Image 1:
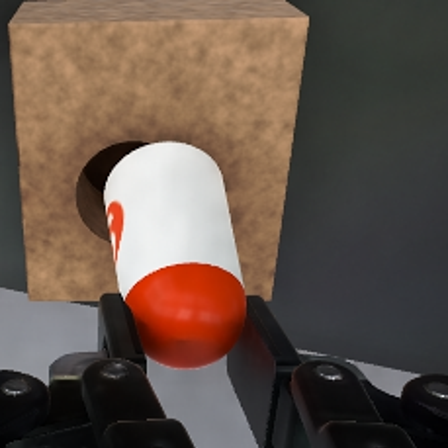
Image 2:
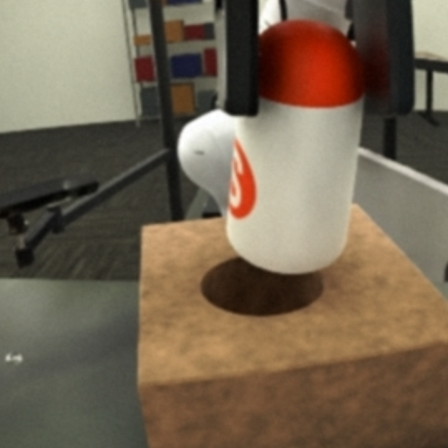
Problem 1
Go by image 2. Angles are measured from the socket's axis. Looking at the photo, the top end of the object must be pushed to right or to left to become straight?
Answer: left
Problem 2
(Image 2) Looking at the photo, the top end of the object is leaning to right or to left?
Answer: right
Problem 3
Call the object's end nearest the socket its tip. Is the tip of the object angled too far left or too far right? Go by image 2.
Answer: Too far left
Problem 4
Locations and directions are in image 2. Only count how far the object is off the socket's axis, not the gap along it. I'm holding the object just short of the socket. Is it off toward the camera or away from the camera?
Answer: It's off away from the camera.
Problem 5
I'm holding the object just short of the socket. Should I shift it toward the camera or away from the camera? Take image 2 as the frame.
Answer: I should shift it toward the camera.
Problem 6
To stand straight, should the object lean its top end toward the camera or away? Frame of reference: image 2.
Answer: away
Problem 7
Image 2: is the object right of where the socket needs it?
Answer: yes
